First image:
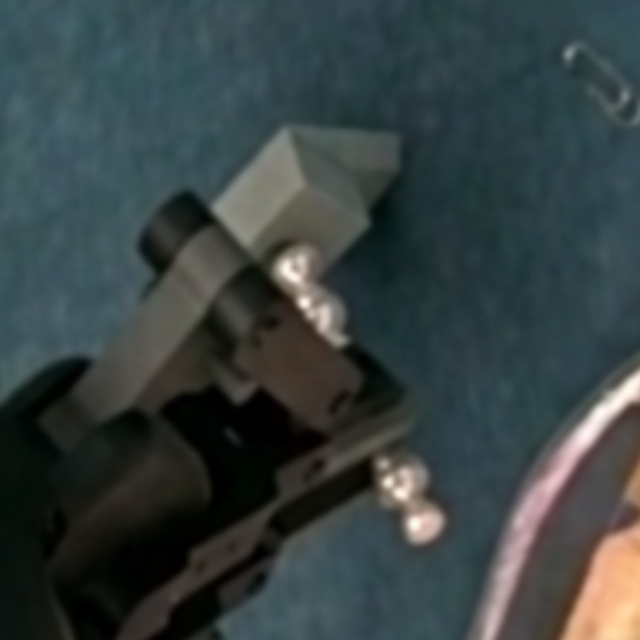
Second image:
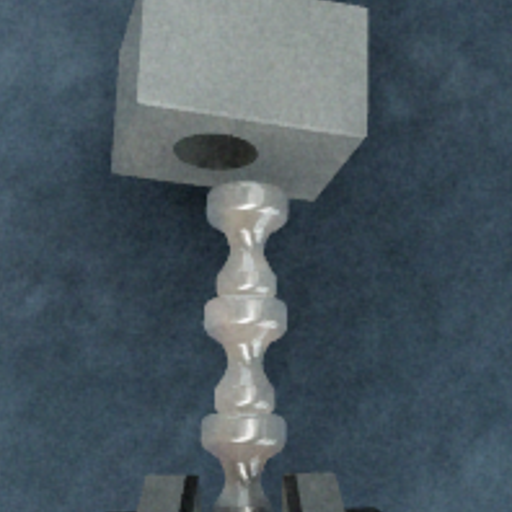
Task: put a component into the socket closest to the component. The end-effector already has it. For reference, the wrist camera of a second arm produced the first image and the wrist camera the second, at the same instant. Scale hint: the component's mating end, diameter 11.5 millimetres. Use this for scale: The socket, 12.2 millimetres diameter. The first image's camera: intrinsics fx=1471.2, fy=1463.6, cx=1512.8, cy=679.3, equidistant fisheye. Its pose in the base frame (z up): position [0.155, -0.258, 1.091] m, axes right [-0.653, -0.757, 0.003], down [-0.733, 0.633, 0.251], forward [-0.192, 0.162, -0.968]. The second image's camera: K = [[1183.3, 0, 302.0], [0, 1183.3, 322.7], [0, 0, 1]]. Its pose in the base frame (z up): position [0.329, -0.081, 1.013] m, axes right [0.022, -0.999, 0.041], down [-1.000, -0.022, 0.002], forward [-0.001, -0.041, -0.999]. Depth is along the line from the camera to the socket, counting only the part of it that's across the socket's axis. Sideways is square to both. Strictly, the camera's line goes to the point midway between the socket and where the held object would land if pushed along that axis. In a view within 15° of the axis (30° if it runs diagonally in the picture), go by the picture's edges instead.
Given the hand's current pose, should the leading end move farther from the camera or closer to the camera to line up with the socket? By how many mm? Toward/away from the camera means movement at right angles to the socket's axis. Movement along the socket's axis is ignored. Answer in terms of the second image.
farther, 1 mm
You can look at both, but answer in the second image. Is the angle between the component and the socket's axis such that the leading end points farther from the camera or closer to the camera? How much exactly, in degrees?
closer, 5 degrees
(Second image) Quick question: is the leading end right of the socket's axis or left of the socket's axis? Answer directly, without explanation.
right
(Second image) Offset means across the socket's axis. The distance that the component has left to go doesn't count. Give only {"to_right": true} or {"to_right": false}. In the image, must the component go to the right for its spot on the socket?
{"to_right": false}
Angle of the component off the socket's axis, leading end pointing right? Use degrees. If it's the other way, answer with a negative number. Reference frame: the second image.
-1
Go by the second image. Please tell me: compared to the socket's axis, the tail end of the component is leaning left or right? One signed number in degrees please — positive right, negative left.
1
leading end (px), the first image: x=294, y=263
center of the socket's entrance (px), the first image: x=281, y=261
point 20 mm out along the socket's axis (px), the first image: x=300, y=322
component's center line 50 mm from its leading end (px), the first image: x=370, y=423
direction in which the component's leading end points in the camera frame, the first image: [-0.65, -0.76, 0.01]
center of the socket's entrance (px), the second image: x=215, y=152
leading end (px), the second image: x=247, y=192
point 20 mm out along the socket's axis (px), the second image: x=209, y=283
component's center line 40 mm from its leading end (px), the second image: x=244, y=474
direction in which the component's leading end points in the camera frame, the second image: [0.00, -0.98, 0.20]
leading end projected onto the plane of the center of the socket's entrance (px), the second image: x=249, y=151
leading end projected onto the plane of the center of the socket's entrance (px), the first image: x=288, y=245
